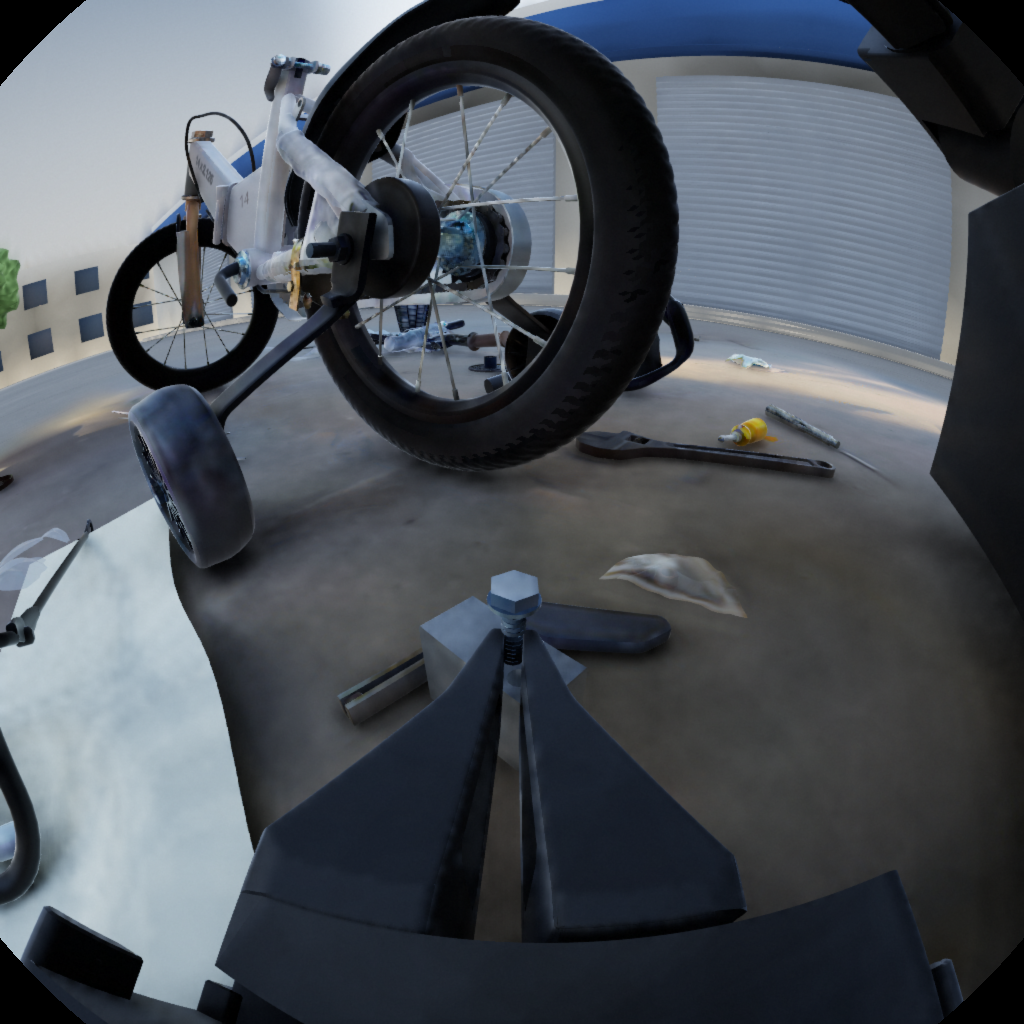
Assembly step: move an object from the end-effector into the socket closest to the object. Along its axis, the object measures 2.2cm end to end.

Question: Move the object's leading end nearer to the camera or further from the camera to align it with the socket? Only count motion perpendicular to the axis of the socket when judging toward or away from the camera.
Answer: further
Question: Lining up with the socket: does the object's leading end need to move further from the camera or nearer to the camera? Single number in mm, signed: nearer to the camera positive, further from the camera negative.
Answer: -8.1
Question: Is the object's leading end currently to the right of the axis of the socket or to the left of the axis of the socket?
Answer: left
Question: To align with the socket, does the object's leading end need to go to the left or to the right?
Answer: right
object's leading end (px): [512, 657]
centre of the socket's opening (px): [518, 677]
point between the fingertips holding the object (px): [513, 648]
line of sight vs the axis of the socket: 42 deg
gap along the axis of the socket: 16.6 mm
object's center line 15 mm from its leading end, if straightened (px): [513, 609]
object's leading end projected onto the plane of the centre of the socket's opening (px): [512, 700]
